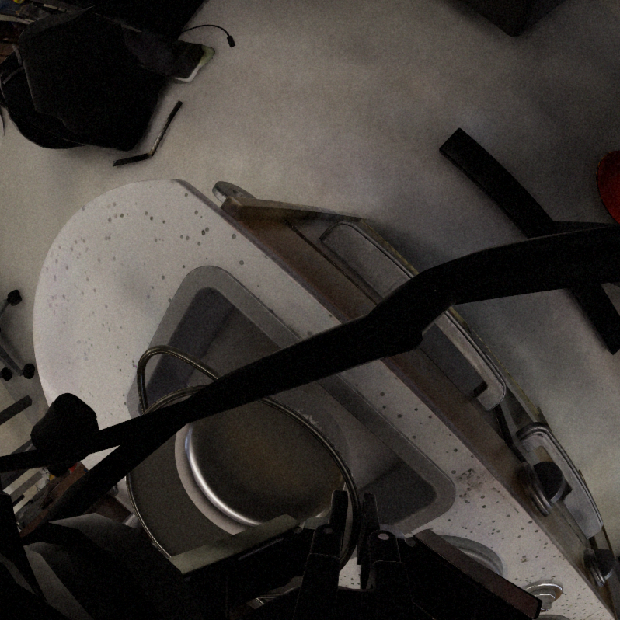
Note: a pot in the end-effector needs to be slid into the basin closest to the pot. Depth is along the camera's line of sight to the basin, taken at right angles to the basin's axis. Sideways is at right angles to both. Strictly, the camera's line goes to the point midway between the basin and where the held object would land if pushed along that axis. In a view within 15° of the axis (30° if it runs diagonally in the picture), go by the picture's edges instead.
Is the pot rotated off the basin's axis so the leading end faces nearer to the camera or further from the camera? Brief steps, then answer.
If it were straight, the pot would be seen about 47° from end-on
It's seen about 31° from end-on
Its rear end leans 47 - 31 = 16° nearer to the camera, so its leading end points further from the camera
Answer: further
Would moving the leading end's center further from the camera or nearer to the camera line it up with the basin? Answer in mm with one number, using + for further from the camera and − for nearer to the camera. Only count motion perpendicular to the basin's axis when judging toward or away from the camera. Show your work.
Leading end at [263, 461], basin at [265, 455]
Gap along the axis ≈ 30.3 mm
Pushed straight in, it lands at [280, 436]
Its miss has a component of 24.7 px nearer to the camera
Scale that way ≈ 0.96 px/mm
Offset = 24.7 / 0.96 = 25.7 mm
Answer: 25.7
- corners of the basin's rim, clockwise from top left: [204, 278], [444, 498], [310, 564], [133, 412]
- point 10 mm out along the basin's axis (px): [260, 463]
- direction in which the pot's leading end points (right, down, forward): [0.18, -0.20, 0.96]
